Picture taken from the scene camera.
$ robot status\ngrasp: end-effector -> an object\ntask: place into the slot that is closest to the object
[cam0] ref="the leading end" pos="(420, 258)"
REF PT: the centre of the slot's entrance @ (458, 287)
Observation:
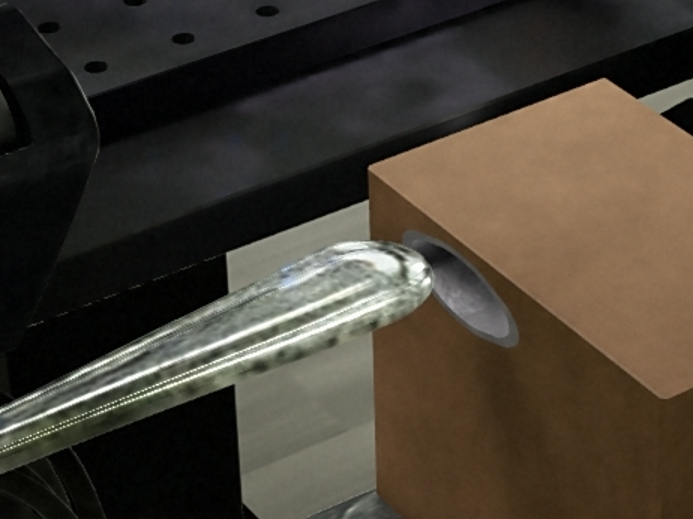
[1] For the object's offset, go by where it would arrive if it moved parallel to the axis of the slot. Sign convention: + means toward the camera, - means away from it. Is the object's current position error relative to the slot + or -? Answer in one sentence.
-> The error is +.
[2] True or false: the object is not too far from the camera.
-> True
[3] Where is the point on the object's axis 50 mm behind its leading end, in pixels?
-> (149, 374)
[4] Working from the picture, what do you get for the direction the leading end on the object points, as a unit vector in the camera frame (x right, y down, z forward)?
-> [0.82, -0.34, 0.47]
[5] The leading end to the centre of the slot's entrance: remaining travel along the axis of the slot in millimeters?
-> 9 mm
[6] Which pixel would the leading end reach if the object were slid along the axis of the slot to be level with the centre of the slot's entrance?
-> (463, 241)
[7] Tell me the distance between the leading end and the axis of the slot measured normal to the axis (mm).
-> 10 mm
